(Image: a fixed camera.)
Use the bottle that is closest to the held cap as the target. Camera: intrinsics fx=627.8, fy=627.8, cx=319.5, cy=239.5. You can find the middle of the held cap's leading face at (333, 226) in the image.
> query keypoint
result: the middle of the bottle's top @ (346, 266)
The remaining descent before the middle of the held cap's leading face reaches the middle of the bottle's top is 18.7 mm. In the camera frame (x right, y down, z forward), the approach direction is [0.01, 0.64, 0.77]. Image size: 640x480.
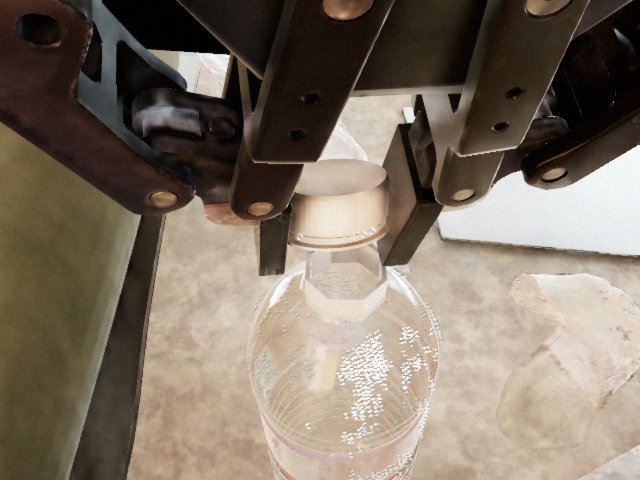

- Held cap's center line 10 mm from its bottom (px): (331, 190)
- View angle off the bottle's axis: 38 degrees
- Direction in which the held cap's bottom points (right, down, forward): [0.06, 0.89, 0.45]
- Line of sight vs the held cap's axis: 65 degrees
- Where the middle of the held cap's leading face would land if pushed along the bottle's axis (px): (332, 269)
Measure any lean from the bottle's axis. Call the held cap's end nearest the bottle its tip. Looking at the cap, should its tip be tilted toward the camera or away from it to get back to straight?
away
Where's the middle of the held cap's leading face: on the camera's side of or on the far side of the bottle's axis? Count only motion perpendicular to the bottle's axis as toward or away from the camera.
Camera's side
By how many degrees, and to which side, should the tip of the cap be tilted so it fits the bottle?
4° to the left
